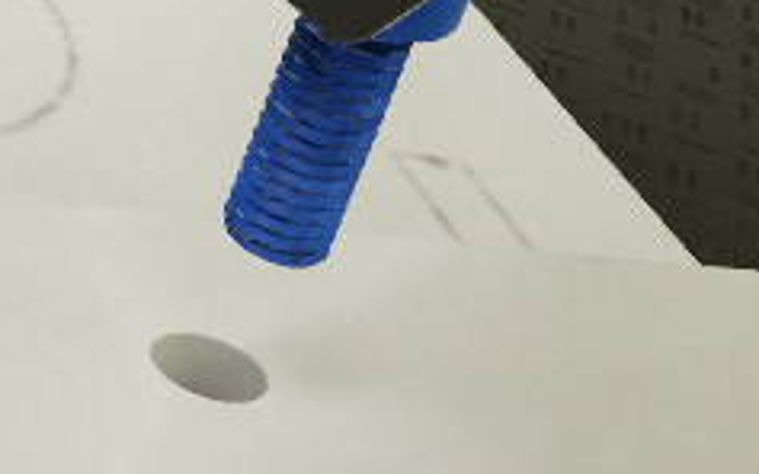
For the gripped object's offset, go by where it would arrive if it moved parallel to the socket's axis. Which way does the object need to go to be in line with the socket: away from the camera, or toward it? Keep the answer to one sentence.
It needs to go away from the camera.

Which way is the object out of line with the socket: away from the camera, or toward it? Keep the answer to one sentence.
It is out of line toward the camera.

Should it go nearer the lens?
No

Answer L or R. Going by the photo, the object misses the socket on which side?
R

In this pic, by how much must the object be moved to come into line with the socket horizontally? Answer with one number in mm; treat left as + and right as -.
+1.1 mm

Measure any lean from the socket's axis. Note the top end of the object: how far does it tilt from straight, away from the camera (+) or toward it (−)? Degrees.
-4°

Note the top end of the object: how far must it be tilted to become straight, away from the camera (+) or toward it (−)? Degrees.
4°
